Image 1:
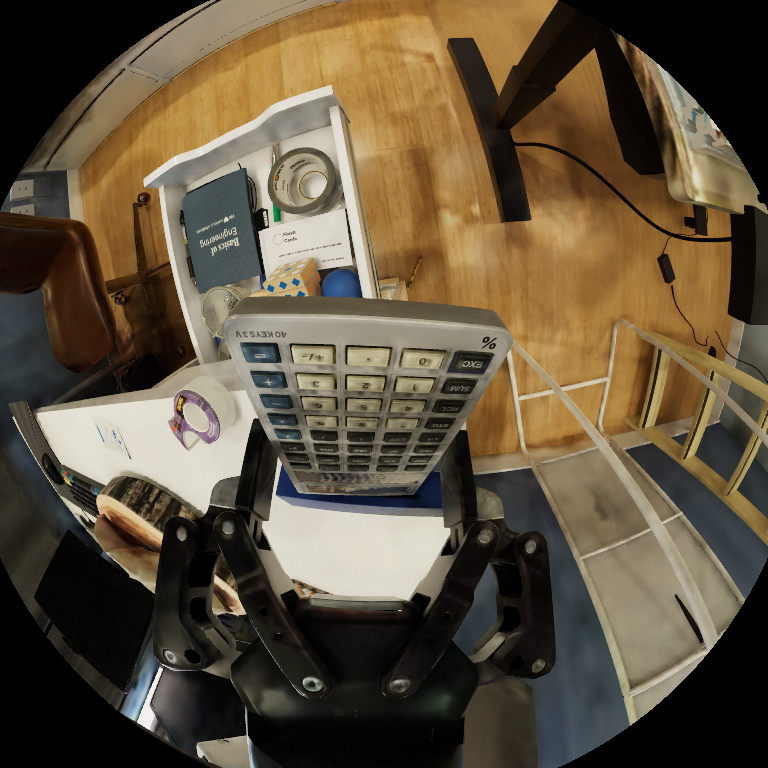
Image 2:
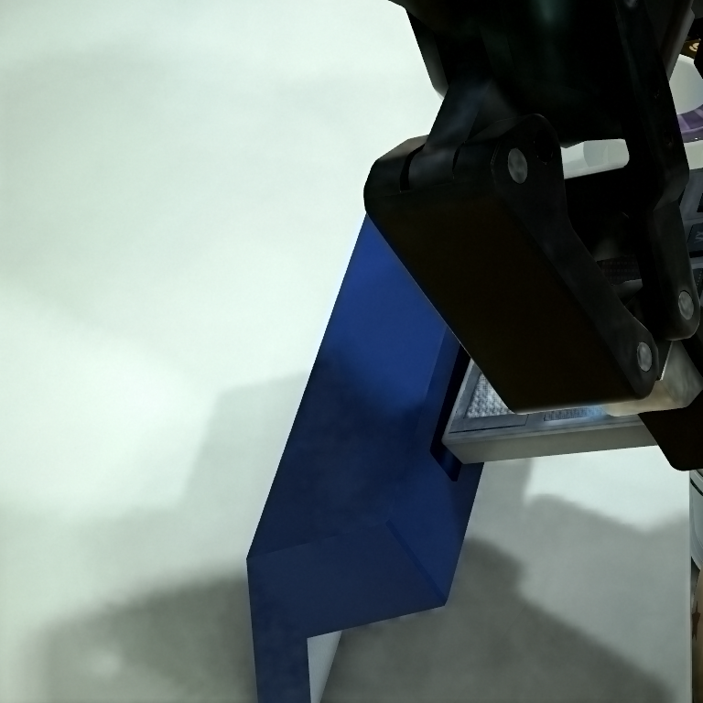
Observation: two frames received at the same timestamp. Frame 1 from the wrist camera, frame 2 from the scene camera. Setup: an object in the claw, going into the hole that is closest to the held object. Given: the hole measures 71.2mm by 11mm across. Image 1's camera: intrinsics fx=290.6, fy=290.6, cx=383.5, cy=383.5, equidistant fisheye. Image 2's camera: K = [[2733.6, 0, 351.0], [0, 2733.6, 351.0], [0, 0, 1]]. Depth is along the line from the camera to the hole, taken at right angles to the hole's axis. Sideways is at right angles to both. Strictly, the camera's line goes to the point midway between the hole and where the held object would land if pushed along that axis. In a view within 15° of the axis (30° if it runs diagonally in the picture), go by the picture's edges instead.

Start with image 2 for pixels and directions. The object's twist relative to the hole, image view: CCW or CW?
CCW
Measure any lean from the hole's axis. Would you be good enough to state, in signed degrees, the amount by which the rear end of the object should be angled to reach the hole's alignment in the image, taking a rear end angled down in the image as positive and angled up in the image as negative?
-7°
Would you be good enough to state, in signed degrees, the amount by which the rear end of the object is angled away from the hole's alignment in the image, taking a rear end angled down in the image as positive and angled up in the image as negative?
+7°
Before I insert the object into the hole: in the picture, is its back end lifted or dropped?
Dropped
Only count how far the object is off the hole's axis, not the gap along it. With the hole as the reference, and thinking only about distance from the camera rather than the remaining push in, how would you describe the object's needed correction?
Closer to the camera
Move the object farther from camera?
No
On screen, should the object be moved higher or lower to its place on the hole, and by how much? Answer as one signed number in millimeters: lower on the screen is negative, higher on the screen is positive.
-4 mm
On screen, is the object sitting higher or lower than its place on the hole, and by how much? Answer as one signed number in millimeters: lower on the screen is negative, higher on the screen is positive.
+4 mm
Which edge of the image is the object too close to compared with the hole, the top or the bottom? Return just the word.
top
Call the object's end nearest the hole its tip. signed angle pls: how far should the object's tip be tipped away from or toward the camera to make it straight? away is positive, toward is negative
-6°
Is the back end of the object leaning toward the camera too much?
Yes
